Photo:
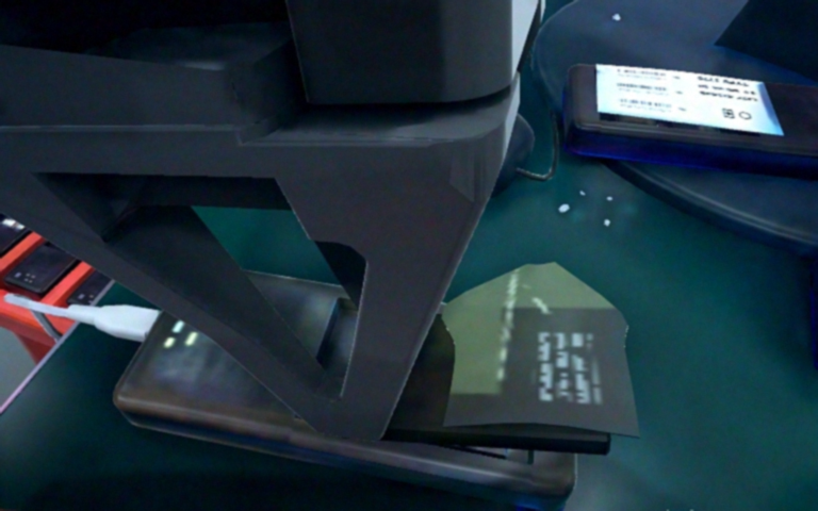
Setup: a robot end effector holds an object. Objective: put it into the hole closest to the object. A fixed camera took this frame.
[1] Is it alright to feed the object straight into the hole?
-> No. Swing the object's rear end 11° right and 12° towards the camera, pivoting on its leading end. Shift the object 11.8 mm left and 8.0 mm away from the camera. Then guide it straight in.

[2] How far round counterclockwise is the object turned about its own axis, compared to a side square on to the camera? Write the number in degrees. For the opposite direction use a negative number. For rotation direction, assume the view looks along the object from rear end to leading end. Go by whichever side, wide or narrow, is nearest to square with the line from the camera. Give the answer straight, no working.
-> -9

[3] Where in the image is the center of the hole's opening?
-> (424, 371)

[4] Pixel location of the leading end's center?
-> (474, 382)

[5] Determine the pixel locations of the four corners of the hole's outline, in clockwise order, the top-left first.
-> (337, 296), (540, 330), (534, 466), (293, 418)

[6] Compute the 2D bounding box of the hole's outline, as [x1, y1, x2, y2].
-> [293, 296, 540, 466]

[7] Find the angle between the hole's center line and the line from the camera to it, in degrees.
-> 30

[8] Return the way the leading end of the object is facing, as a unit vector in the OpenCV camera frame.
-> [0.14, 0.82, 0.56]

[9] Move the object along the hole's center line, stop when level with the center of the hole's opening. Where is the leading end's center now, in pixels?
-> (468, 408)

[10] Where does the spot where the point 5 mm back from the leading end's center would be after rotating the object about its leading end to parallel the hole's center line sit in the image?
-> (476, 371)
